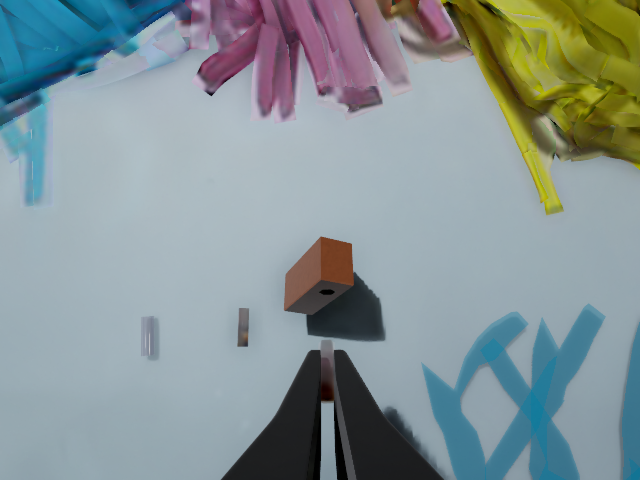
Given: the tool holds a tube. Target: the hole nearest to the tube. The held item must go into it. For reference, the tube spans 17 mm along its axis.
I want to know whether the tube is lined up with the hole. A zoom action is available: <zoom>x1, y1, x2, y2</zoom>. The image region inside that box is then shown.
<zoom>200, 230, 400, 430</zoom>
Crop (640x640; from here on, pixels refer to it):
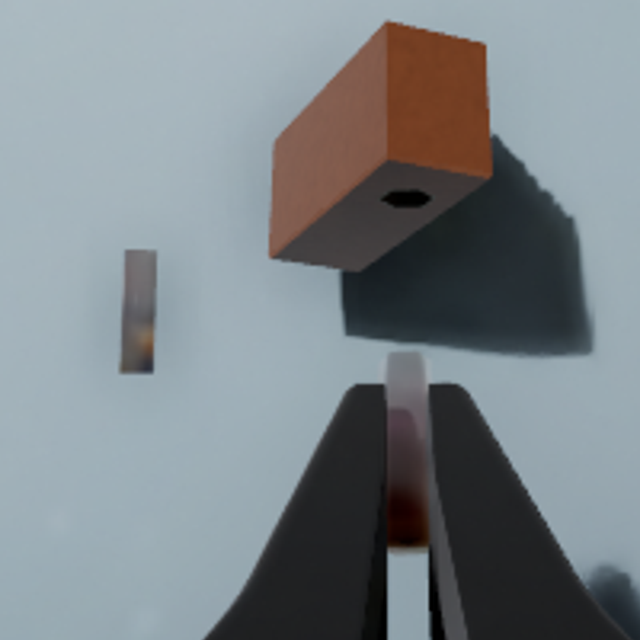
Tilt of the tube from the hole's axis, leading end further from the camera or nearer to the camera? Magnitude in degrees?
further, 12°
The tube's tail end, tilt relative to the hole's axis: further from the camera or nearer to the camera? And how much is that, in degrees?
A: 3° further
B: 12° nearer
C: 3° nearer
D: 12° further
B
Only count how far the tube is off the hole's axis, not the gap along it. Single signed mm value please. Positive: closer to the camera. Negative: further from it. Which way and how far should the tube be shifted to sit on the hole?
-8
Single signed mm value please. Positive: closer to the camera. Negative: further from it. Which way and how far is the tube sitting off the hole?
8
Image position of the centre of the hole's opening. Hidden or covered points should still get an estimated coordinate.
x=406, y=198
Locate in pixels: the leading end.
x=405, y=361
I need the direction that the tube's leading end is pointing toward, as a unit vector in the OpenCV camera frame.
[0.00, -0.75, 0.66]
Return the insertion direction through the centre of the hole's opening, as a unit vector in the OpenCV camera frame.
[0.00, -0.87, 0.49]
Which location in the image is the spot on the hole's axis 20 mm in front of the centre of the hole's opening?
x=408, y=386
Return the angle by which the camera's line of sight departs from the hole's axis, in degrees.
68°
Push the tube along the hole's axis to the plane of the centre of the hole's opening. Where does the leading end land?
x=403, y=170
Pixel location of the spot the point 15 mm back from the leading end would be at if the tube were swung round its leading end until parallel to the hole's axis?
x=407, y=532
